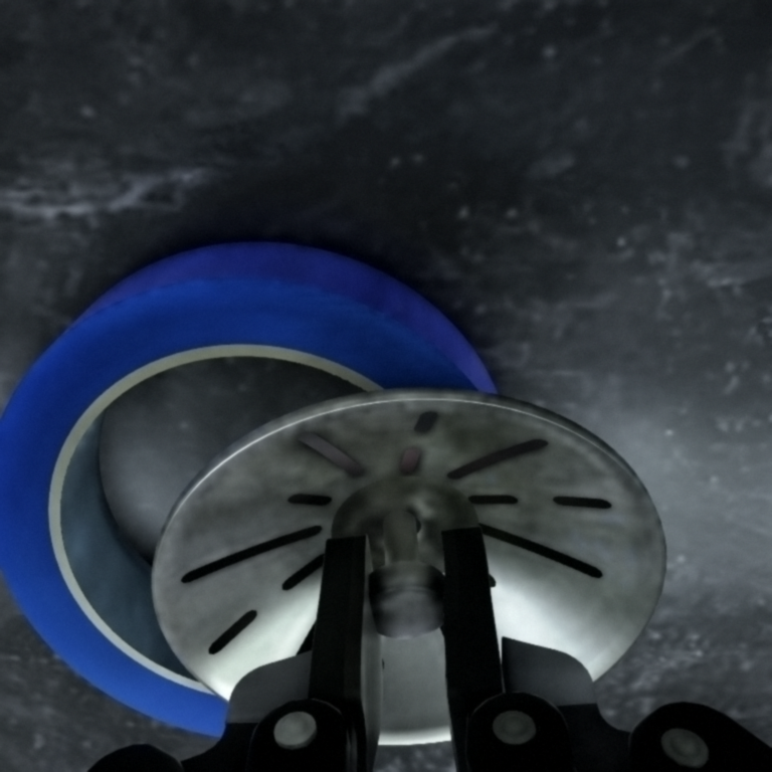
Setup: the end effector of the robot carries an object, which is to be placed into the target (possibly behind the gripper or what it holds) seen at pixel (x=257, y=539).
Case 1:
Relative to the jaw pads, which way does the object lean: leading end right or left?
left

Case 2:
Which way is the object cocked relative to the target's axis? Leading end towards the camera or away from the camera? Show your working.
If it were straight, the object would be seen about 32° from end-on
It's seen about 45° from end-on
Its rear end leans 45 - 32 = 13° away from the camera, so its leading end points towards the camera
Answer: towards

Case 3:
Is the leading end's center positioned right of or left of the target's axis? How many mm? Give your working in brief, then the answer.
Leading end at (405, 524), target at (257, 539)
Gap along the axis ≈ 6.3 mm
Pushed straight in, it lands at (405, 507)
Its miss has a component of 141.9 px right
Scale that way ≈ 5.21 px/mm
Offset = 141.9 / 5.21 = 27.2 mm
Answer: right, 27.2 mm

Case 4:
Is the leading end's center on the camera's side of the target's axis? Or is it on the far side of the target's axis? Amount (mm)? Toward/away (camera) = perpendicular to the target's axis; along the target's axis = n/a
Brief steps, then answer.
Leading end at (405, 524), target at (257, 539)
Gap along the axis ≈ 6.3 mm
Pushed straight in, it lands at (405, 507)
Its miss has a component of 50.6 px towards the camera
Scale that way ≈ 4.46 px/mm
Offset = 50.6 / 4.46 = 11.3 mm
Answer: camera's side, 11.3 mm

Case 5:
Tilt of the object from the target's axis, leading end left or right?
left

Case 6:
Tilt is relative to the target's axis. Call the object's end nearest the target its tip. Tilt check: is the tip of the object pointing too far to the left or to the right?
left
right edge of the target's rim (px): (452, 563)
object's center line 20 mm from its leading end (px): (412, 611)
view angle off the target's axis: 34°
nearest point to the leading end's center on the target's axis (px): (252, 558)
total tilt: 13°
